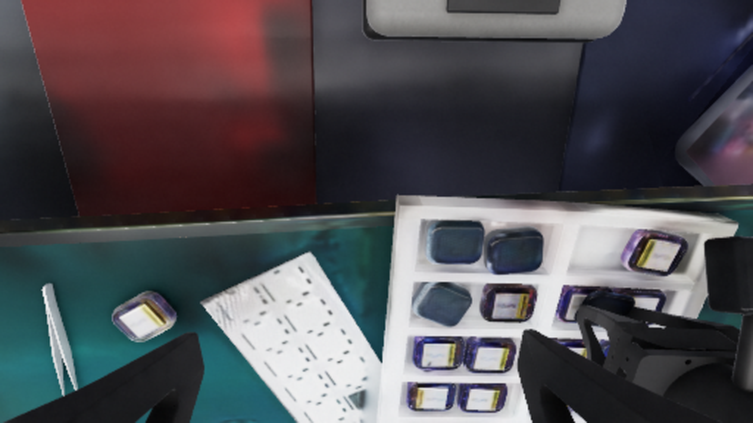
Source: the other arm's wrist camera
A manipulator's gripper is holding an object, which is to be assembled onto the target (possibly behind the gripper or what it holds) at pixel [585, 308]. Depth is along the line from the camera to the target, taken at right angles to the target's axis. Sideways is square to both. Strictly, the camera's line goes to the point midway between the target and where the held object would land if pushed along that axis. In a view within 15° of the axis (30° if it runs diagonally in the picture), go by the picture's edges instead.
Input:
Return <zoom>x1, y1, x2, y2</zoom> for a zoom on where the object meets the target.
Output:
<zoom>530, 240, 680, 390</zoom>
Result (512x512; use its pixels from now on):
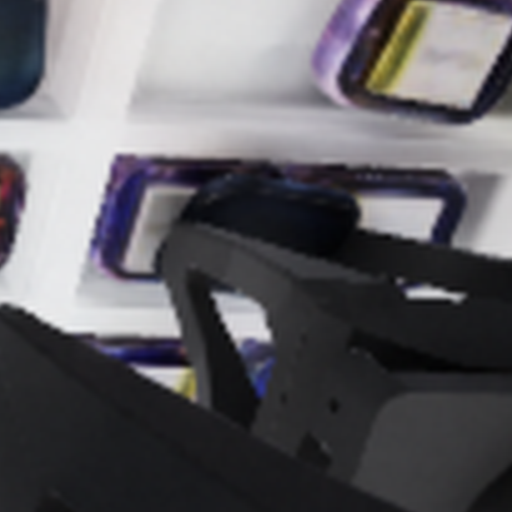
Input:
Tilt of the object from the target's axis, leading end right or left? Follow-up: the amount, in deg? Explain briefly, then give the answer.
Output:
Leading end at x=254, y=237
10 mm back along its center line: x=275, y=265
If it were straight, that would be at x=277, y=261
The difference has a component of 4.0 px left
At about 4.19 px/mm, that's 4.0 / 4.19 = 1.0 mm
Its tail end leans asin(1.0 / 10) = 6° that way, so its leading end points right
=> right, 6 deg
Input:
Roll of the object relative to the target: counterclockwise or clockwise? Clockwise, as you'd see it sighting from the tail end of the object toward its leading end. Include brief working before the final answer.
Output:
Across its leading end, its midline runs from x=217, y=291 to x=293, y=181
Matched to the target, that would run from x=228, y=292 to x=282, y=180
So it's rolled about 9° clockwise
=> clockwise
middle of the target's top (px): x=190, y=233
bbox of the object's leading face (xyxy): [137, 167, 375, 303]
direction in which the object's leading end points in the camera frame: [-0.03, -0.50, 0.87]
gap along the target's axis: 3.6 mm
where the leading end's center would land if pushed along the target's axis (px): x=246, y=229
